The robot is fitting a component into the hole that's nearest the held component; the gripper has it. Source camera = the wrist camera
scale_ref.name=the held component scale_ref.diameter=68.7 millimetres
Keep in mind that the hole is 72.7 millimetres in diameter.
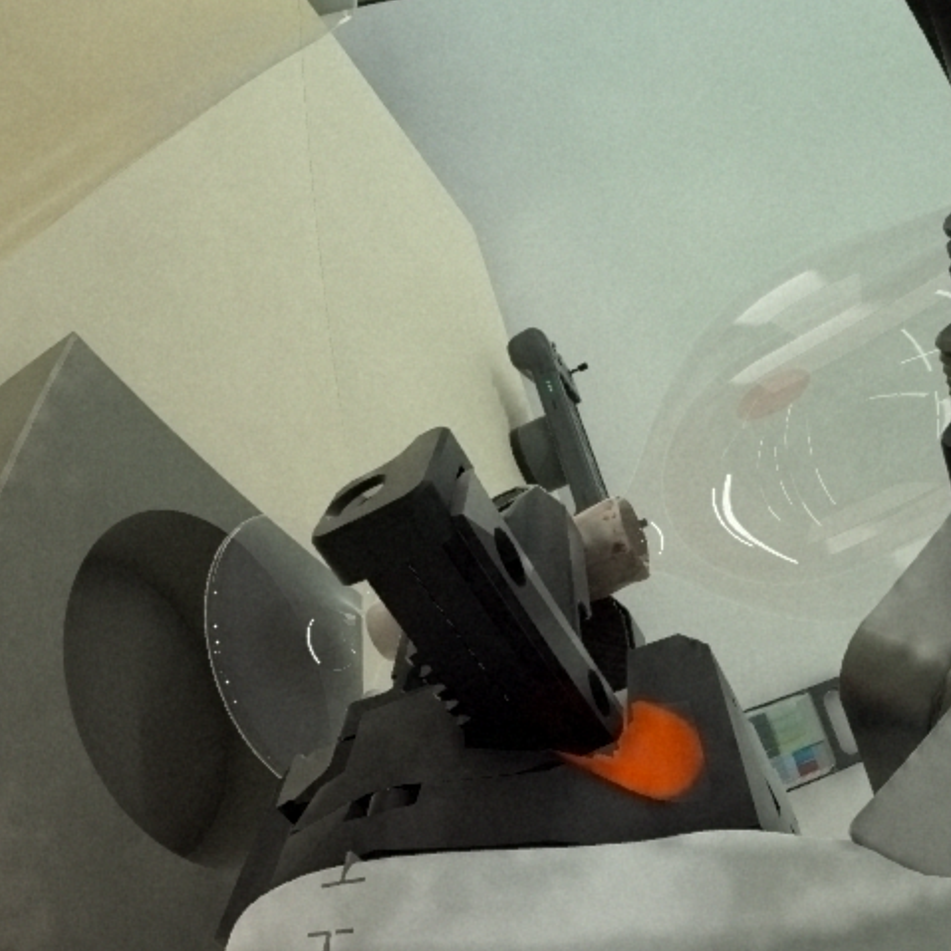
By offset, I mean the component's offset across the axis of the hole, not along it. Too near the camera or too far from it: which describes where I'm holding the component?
Too far from it.
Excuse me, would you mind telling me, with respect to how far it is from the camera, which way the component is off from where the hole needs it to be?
Too far from the camera
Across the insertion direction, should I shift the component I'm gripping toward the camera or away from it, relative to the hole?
I should shift it toward the camera.
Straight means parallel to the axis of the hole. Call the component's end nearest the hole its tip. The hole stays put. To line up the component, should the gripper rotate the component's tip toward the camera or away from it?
Rotate the tip 2° toward the camera.
